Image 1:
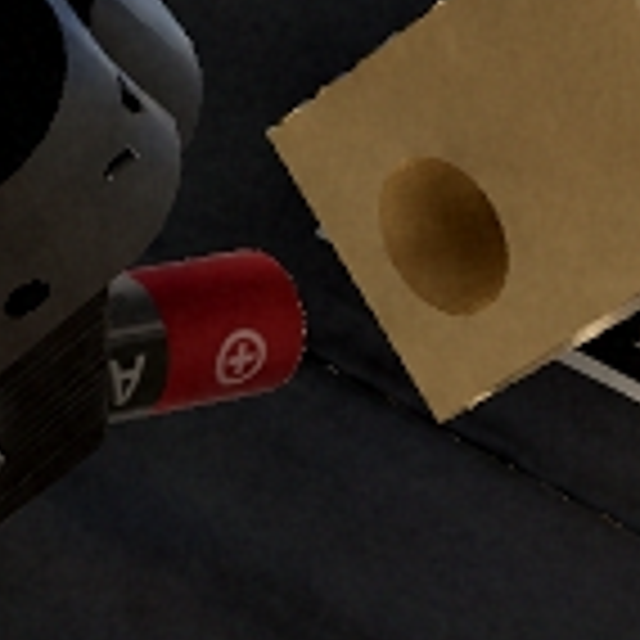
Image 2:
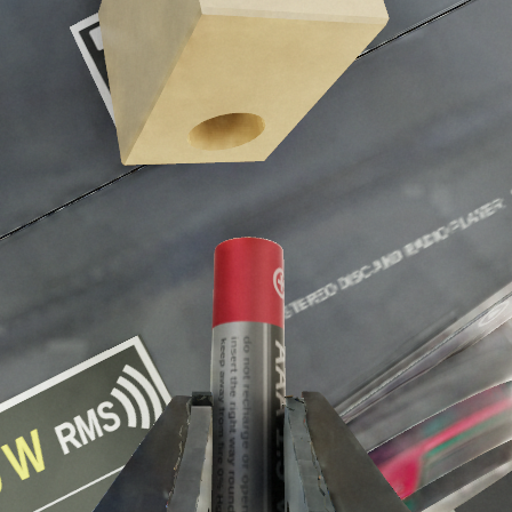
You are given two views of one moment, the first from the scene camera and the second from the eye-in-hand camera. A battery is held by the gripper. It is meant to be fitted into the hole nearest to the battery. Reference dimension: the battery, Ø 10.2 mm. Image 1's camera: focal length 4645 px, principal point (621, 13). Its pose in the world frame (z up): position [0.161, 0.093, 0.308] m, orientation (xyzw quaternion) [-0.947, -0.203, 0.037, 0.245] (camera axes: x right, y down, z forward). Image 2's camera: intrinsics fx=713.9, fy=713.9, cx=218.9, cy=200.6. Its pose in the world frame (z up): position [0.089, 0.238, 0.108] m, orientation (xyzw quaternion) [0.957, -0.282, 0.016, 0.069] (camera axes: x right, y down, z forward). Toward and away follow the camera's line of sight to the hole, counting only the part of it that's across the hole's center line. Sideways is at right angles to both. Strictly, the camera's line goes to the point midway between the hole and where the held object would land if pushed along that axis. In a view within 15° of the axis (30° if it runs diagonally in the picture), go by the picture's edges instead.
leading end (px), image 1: (276, 316)
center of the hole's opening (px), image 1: (442, 236)
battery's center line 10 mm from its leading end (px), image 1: (166, 337)
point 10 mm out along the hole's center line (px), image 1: (354, 283)
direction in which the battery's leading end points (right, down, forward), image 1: [0.72, -0.10, 0.68]
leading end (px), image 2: (249, 240)
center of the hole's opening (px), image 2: (226, 132)
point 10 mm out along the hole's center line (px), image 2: (238, 189)
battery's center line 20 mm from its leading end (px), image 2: (247, 375)
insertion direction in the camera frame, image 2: [-0.19, -0.92, 0.34]
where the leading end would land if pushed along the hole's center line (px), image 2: (225, 131)
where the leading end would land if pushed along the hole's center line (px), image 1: (443, 229)

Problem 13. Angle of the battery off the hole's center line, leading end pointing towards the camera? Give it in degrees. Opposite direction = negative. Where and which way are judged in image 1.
1

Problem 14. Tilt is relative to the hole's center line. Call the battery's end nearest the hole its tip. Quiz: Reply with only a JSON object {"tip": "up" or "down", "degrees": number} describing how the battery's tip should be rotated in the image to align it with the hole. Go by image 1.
{"tip": "up", "degrees": 13}
